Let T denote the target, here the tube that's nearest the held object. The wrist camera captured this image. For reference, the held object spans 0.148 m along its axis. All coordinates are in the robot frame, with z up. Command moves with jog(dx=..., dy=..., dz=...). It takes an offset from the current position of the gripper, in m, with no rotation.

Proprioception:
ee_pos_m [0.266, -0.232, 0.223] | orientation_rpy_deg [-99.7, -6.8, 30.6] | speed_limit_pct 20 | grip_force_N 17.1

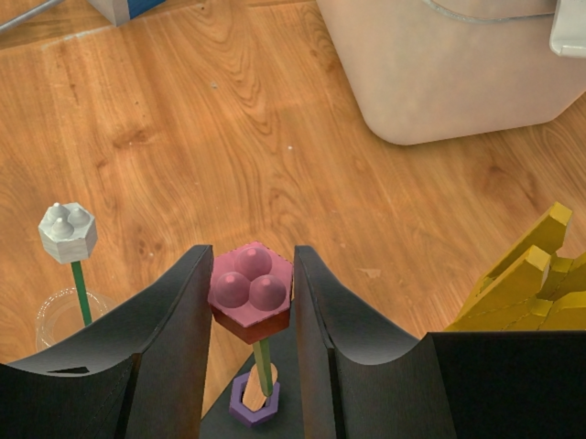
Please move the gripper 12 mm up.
jog(dx=0.000, dy=0.000, dz=0.012)
